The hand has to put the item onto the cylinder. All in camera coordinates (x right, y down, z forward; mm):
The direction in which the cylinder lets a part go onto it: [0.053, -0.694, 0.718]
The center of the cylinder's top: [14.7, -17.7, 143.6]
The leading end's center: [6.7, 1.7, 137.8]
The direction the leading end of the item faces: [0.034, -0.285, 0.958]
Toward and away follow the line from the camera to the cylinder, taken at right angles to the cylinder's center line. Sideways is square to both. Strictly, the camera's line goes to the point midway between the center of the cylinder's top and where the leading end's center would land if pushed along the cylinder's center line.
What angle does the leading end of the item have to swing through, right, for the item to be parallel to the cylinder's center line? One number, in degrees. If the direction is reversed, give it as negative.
+2.2

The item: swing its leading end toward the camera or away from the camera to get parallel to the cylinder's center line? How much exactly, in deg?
27.4 degrees toward

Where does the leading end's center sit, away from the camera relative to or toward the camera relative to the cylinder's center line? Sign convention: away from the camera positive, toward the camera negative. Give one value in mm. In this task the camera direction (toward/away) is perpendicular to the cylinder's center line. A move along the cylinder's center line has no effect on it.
+10

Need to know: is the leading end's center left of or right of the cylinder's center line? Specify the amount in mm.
8 mm left
